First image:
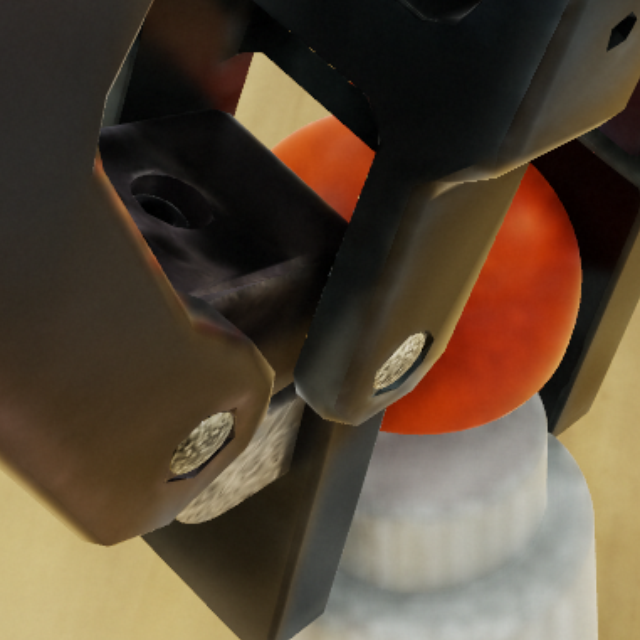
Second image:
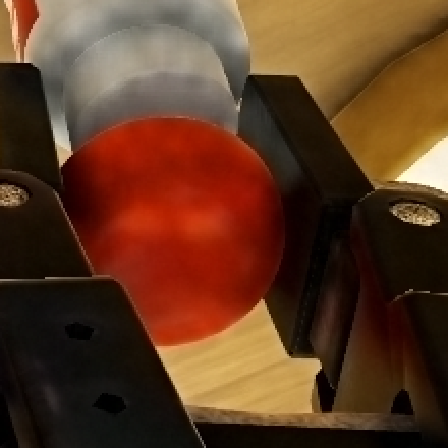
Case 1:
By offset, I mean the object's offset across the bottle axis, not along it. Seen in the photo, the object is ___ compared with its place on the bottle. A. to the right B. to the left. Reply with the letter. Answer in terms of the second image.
B
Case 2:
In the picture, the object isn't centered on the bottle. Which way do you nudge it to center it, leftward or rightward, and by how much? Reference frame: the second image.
Rightward, 2.6 mm
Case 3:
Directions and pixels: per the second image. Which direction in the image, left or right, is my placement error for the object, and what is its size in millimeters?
Left, 2.6 mm
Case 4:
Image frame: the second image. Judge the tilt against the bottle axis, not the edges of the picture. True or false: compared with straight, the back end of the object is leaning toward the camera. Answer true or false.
true
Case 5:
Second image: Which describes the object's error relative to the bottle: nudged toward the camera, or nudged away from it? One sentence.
It's nudged away from the camera.
